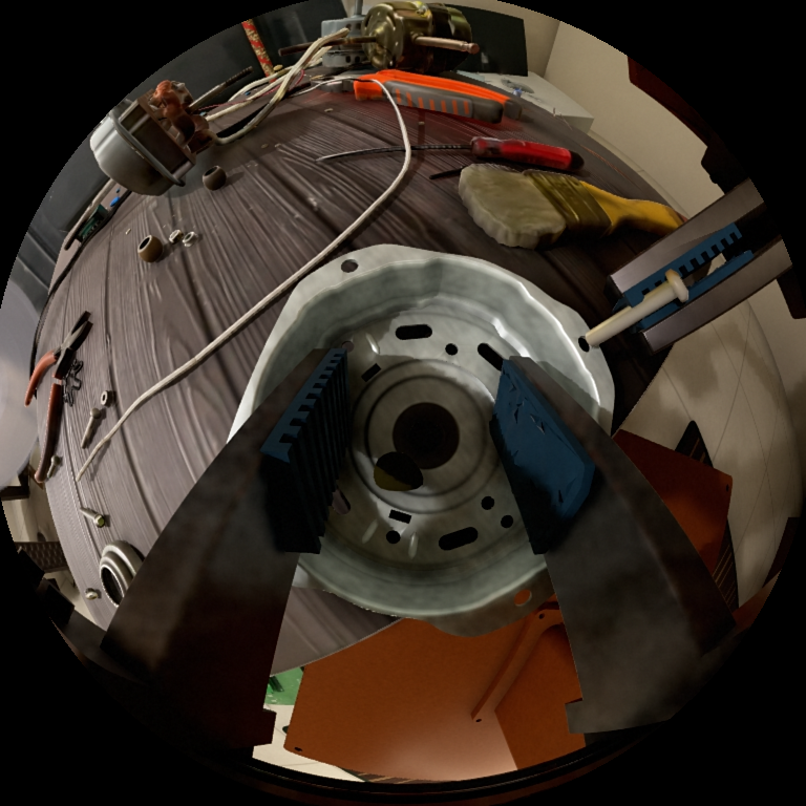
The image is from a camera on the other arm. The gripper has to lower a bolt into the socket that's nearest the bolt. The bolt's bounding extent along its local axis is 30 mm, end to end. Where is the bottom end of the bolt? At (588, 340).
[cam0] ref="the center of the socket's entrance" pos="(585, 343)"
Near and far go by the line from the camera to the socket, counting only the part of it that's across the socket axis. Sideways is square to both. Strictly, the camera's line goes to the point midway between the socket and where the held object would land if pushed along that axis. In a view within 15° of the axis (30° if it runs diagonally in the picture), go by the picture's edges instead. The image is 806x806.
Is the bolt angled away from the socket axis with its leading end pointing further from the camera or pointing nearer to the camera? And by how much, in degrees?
20° nearer
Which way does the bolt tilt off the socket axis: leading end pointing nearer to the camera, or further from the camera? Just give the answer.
nearer
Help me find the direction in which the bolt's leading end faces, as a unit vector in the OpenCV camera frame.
[-0.33, 0.30, 0.90]
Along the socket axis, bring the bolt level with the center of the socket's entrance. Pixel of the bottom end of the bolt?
(584, 343)
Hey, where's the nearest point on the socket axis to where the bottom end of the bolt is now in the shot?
(588, 341)
